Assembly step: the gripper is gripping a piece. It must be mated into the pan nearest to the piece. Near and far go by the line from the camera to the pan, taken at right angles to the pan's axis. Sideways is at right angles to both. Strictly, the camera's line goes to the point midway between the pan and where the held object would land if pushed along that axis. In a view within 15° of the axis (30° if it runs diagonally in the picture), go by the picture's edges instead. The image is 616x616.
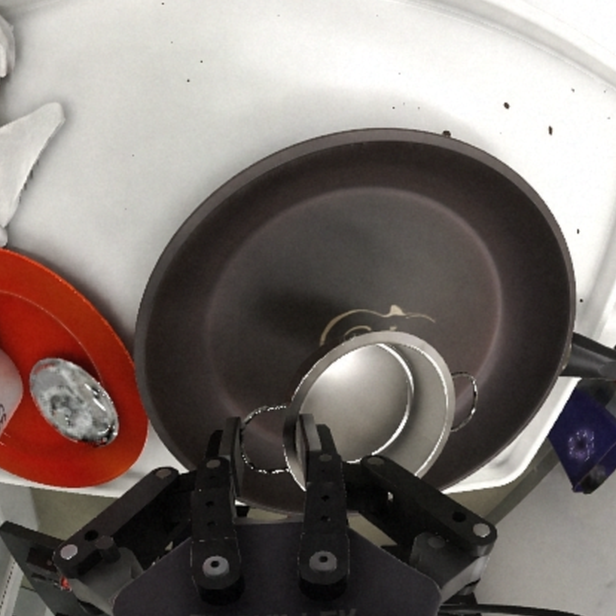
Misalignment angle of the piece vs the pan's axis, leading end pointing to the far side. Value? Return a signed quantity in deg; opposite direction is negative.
+15
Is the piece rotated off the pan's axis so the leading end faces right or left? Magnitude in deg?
Left, 17°
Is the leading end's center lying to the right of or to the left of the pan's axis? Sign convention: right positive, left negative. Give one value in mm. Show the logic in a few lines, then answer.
Leading end at x=353, y=405, pan at x=383, y=390
Gap along the axis ≈ 21.5 mm
Pushed straight in, it lands at x=345, y=382
Its miss has a component of 31.9 px left
Scale that way ≈ 1.59 px/mm
Offset = 31.9 / 1.59 = 20.1 mm
Final answer: -20.1
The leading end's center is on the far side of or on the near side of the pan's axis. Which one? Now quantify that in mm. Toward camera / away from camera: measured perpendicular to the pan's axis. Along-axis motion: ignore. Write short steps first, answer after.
Leading end at x=353, y=405, pan at x=383, y=390
Gap along the axis ≈ 21.5 mm
Pushed straight in, it lands at x=345, y=382
Its miss has a component of 21.0 px to the near side
Scale that way ≈ 1.18 px/mm
Offset = 21.0 / 1.18 = 17.8 mm
Final answer: Near side, 17.8 mm
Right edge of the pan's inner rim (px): x=570, y=313
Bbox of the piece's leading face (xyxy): [283, 335, 413, 467]
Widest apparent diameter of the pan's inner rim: 437 px
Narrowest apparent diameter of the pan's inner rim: 358 px
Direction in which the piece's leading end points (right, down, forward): [-0.28, -0.22, 0.94]
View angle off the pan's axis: 44°
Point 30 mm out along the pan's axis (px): x=396, y=423
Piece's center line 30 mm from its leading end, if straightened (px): x=364, y=444
